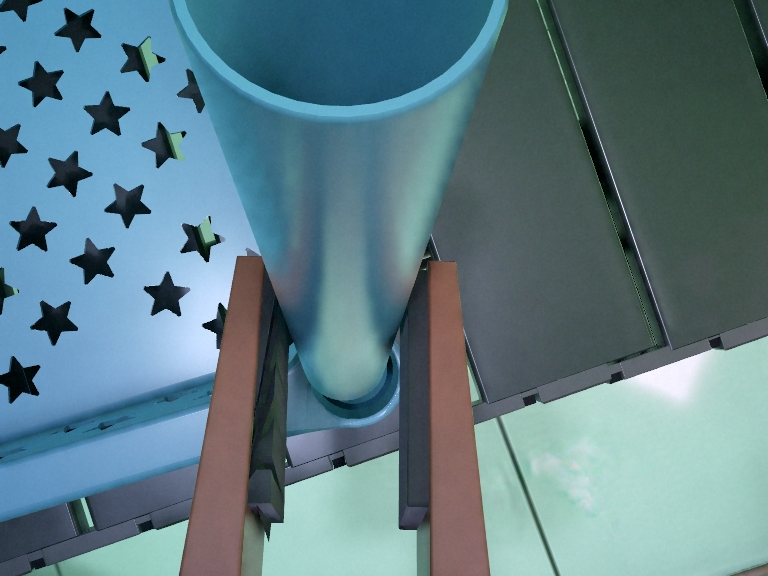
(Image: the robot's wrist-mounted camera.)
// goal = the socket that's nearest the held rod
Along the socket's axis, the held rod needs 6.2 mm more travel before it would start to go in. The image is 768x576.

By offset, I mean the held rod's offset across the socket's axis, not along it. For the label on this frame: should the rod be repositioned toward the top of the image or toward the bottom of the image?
Bottom
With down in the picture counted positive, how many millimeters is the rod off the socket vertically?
-3 mm
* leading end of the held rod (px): (344,360)
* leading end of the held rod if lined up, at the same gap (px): (354,376)
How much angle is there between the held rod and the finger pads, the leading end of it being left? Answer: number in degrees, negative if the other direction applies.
1
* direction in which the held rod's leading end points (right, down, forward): [-0.04, 0.27, 0.96]
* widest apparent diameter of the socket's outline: 89 px
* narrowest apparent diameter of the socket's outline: 87 px
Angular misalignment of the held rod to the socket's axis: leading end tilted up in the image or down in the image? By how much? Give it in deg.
down, 14°
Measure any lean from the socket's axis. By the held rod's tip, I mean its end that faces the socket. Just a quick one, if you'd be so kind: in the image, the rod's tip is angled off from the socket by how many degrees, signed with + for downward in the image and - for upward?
+14°
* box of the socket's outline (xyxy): [309, 330, 397, 418]
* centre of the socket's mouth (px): (354,374)
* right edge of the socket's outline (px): (398,374)
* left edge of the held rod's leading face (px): (302,360)
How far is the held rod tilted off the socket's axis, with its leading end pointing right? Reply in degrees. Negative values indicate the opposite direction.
0
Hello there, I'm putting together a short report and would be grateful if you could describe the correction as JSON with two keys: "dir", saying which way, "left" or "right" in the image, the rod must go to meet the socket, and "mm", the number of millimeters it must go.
{"dir": "right", "mm": 2}
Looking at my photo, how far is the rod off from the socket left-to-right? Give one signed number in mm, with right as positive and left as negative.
-2 mm
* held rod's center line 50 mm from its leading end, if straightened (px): (344,376)
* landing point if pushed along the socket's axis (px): (344,358)
